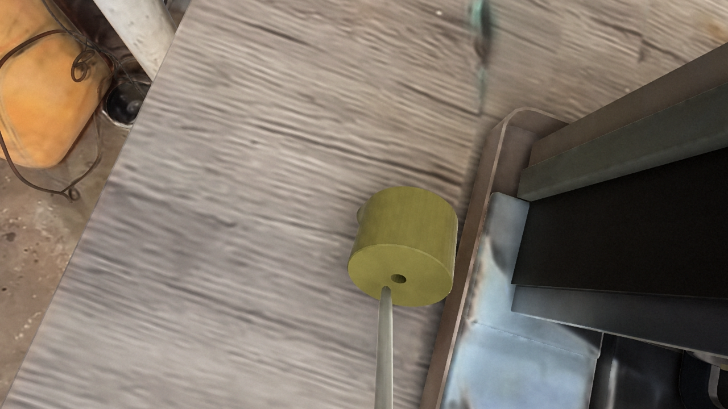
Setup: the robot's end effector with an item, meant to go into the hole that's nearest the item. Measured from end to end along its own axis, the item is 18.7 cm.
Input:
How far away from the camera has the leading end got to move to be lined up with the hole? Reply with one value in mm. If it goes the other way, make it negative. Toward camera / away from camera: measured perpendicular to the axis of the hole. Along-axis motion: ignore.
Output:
-2.3

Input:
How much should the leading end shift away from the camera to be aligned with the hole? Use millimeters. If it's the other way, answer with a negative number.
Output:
-2.3

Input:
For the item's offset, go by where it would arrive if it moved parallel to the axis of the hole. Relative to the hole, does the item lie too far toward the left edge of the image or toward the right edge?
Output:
It lies too far toward the left edge.

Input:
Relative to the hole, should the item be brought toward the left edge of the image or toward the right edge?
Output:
It should be brought toward the right edge.

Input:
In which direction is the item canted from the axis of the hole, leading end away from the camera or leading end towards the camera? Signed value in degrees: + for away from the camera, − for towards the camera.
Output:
25.4

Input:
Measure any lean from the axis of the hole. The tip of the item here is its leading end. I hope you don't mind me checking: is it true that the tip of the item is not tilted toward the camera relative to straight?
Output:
Yes

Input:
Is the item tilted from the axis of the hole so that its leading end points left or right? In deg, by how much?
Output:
6.6° left

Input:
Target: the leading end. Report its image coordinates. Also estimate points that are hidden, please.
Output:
(385, 287)

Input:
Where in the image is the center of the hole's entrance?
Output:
(398, 278)

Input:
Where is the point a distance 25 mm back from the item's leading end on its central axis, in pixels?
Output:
(385, 329)

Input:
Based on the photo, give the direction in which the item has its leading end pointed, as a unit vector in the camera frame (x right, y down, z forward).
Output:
[0.06, -0.38, 0.92]

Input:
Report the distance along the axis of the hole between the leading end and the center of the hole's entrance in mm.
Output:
3.4 mm

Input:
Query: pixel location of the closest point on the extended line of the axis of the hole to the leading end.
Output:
(397, 286)

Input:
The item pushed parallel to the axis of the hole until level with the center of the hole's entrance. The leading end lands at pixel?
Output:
(387, 279)
